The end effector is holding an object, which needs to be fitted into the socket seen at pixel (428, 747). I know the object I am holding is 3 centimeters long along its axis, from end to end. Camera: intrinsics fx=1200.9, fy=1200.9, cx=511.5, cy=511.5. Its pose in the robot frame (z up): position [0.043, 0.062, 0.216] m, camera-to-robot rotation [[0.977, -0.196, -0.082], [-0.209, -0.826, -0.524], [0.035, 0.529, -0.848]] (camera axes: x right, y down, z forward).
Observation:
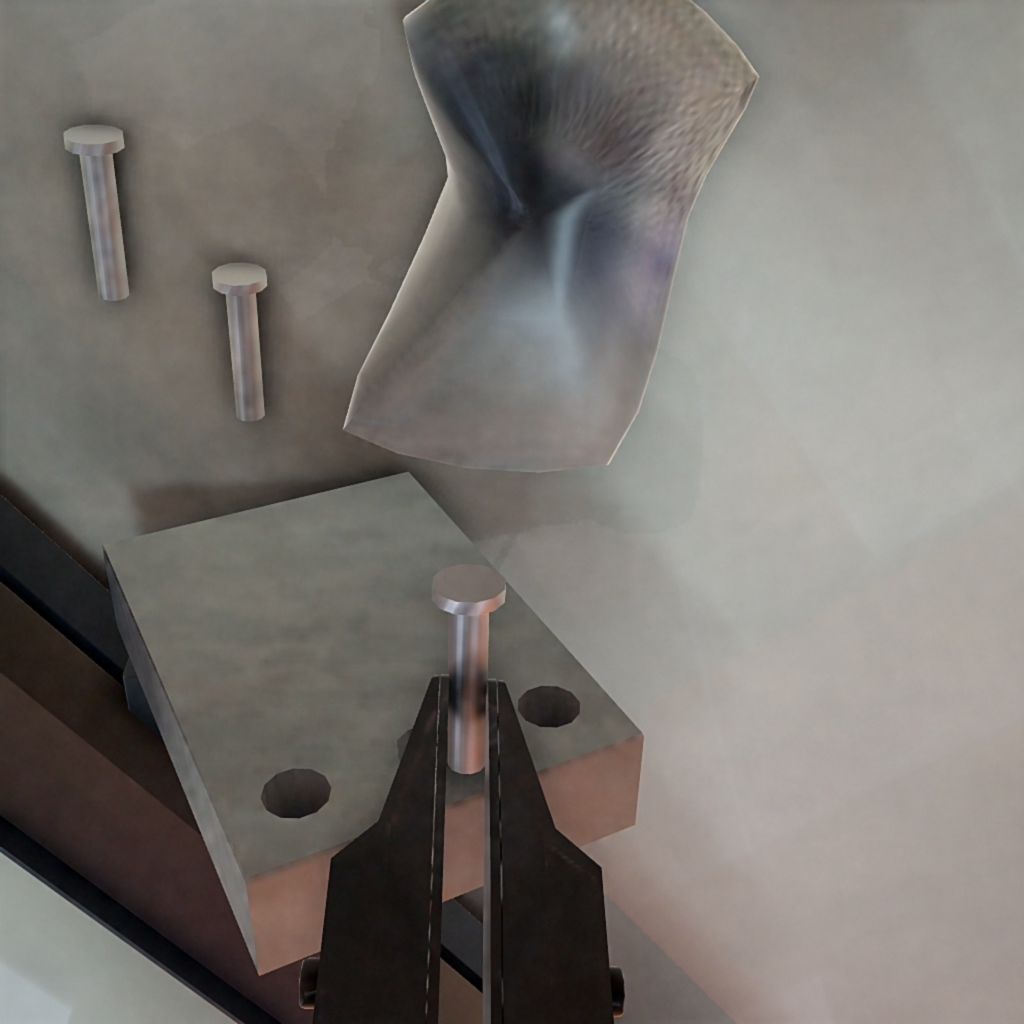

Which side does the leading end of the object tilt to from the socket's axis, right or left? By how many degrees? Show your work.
Leading end at (466,761)
30 mm back along its center line: (469,582)
If it were straight, that would be at (466,591)
The difference has a component of 3.0 px right
At about 7.62 px/mm, that's 3.0 / 7.62 = 0.4 mm
Its back end leans asin(0.4 / 30) = 1° that way, so its leading end points left
Answer: 1° left
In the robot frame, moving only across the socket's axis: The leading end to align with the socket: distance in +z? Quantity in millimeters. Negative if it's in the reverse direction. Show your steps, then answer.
Move right ≈ -5.6 mm, along [0.97, -0.23, -0.02]
Move away from the camera ≈ 5.7 mm, along [-0.02, 0.00, -1.00]
z: -5.6 × -0.02 + 5.7 × -1.0 = -5.6 mm
Answer: -5.6
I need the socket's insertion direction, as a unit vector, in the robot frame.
[-0.23, -0.97, 0.00]
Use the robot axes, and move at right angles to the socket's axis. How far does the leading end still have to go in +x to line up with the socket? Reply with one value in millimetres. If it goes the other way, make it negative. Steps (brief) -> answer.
Move right ≈ -5.6 mm, along [0.97, -0.23, -0.02]
Move away from the camera ≈ 5.7 mm, along [-0.02, 0.00, -1.00]
x: -5.6 × 0.97 + 5.7 × -0.02 = -5.5 mm
Answer: -5.5
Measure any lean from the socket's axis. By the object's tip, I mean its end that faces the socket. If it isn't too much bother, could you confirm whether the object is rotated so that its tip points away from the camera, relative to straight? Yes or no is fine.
No
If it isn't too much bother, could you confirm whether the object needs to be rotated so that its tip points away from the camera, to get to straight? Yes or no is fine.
Yes
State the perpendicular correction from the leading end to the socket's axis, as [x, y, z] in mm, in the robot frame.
[-5.5, 1.3, -5.6]
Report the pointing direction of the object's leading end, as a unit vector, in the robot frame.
[-0.24, -0.97, 0.07]
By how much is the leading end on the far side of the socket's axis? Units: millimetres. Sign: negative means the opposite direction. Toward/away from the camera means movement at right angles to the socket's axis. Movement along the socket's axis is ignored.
-5.7
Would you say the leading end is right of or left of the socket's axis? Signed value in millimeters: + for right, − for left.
5.6
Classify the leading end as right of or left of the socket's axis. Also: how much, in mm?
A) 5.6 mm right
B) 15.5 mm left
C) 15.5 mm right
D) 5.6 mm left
A
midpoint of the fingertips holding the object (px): (468,676)
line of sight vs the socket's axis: 47°
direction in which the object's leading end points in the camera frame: [-0.03, 0.88, 0.47]
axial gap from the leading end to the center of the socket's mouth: 2.4 mm
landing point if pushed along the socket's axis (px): (466,774)
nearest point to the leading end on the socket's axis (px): (428,735)
